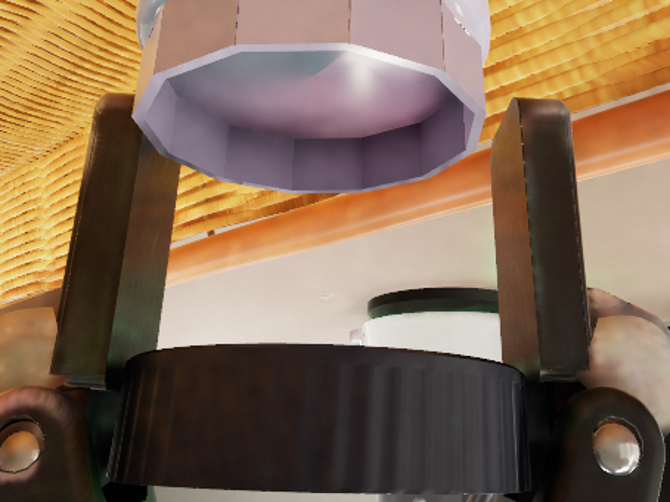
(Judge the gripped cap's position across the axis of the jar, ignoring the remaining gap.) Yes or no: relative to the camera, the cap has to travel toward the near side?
Yes
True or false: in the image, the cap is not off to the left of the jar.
True
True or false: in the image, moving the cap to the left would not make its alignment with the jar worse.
True
